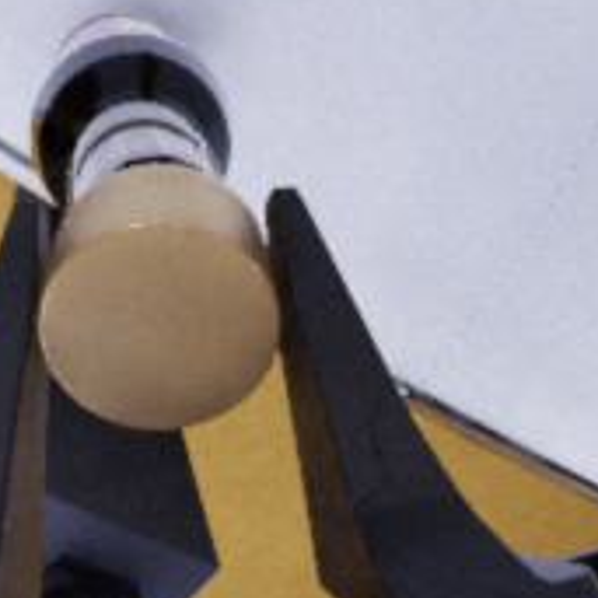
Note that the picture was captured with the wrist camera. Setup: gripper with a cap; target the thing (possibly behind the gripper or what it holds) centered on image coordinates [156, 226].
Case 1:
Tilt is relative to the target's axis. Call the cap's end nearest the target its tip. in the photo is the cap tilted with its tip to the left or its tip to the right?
right
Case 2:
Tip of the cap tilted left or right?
Right
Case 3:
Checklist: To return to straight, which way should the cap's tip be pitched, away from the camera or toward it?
The tip should be pitched 4° away from the camera.
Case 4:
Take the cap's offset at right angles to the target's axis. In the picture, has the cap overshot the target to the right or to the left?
It has overshot to the left.
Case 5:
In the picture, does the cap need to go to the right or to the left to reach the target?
It needs to go to the right.
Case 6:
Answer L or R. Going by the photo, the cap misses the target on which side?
L
